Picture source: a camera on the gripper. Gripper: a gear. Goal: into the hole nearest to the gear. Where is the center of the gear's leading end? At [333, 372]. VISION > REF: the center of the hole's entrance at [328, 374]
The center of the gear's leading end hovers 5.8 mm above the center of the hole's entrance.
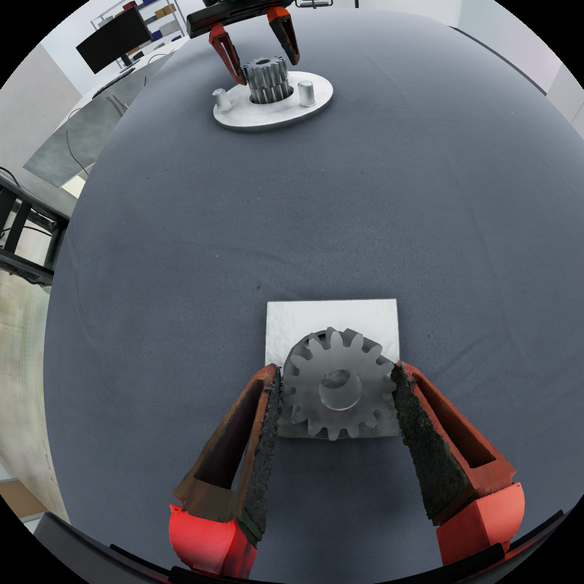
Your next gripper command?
Tilt the gear's back end 4° left and 12° up in the image, pivoting on its leading end. Shift the gear 3 mm left and 1 mm down in the image. Then push it straight in.
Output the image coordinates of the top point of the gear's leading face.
[333, 326]
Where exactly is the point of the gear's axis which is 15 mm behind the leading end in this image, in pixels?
[337, 382]
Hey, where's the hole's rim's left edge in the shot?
[282, 375]
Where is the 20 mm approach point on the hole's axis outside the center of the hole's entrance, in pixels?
[327, 377]
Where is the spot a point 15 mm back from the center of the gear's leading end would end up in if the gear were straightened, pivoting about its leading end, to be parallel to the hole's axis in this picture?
[334, 374]
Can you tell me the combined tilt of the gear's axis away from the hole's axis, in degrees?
13
